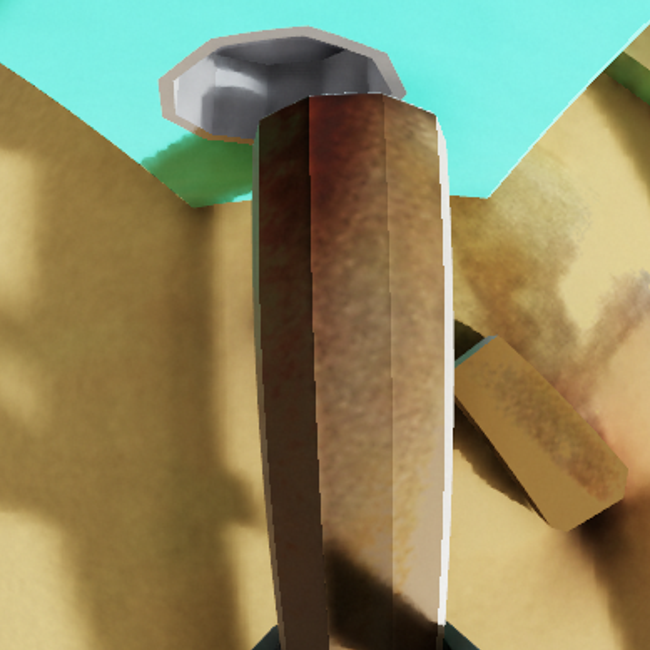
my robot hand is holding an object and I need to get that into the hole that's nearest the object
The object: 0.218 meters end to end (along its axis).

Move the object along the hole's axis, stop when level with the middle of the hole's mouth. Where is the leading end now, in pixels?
[348, 120]

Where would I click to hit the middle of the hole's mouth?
[280, 97]

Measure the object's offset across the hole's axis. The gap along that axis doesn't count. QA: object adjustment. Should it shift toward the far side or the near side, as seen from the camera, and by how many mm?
Near side, 10 mm

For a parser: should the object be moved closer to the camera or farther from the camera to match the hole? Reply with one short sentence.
It should be moved closer to the camera.

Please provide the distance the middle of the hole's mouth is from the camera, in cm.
9.1 cm

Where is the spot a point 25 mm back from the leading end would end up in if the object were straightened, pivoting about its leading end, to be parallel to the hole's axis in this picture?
[350, 255]

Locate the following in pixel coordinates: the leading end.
[348, 136]

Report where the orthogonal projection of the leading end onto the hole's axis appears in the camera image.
[280, 114]

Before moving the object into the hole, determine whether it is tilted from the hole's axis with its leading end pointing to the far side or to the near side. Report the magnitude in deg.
0°

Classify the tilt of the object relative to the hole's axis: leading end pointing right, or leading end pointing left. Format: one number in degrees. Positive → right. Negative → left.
0
